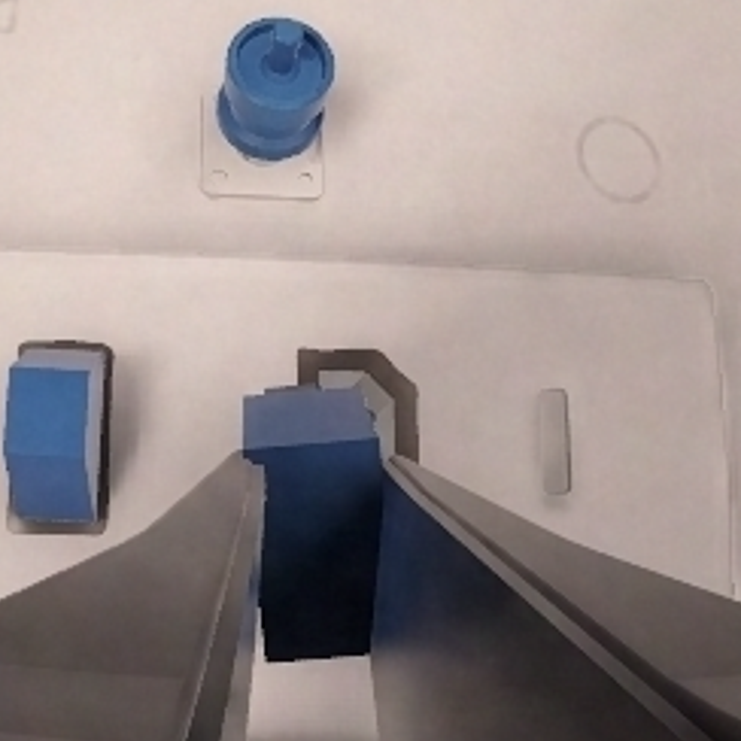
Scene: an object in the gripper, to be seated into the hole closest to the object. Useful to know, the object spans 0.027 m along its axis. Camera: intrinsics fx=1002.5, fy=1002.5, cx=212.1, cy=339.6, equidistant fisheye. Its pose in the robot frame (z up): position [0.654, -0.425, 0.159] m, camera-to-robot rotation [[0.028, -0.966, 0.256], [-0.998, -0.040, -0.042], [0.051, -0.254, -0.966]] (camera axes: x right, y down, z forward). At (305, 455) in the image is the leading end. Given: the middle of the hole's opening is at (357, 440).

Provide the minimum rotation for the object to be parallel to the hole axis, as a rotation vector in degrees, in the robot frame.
[4, 28, 0]
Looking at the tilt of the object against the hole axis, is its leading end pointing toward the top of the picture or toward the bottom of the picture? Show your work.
Leading end at (305, 455)
20 mm back along its center line: (316, 526)
If it were straight, that would be at (336, 425)
The difference has a component of 98.3 px toward the bottom of the picture
At about 10.63 px/mm, that's 98.3 / 10.63 = 9.2 mm
Its back end leans asin(9.2 / 20) = 27° that way, so its leading end points toward the top of the picture
Answer: up
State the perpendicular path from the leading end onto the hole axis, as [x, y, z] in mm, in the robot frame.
[4.0, -8.4, 0.0]
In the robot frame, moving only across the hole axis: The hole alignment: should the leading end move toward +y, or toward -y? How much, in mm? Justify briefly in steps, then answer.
Move to the right ≈ 8.5 mm, along [0.03, -1.00, 0.00]
Move toward the bottom of the picture ≈ -3.7 mm, along [-1.00, -0.03, 0.00]
y: 8.5 × -1.0 + -3.7 × -0.03 = -8.4 mm
Answer: 8.4 mm -y
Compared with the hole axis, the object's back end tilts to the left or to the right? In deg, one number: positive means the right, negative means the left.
-5
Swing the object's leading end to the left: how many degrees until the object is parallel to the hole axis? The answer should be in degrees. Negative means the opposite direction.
+5
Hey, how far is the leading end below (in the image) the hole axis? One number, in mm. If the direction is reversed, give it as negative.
+3.7
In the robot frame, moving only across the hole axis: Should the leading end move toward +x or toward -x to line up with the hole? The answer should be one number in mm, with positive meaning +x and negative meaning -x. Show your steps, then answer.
Move to the right ≈ 8.5 mm, along [0.03, -1.00, 0.00]
Move toward the bottom of the picture ≈ -3.7 mm, along [-1.00, -0.03, 0.00]
x: 8.5 × 0.03 + -3.7 × -1.0 = 4.0 mm
Answer: +4.0
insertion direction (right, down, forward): [-0.05, 0.25, 0.97]
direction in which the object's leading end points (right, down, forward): [0.04, -0.22, 0.97]
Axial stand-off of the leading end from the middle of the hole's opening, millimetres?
Can't tell exactly from nearly end-on: about 9 to 23 mm. A side view would settle it.
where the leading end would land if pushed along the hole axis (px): (291, 470)
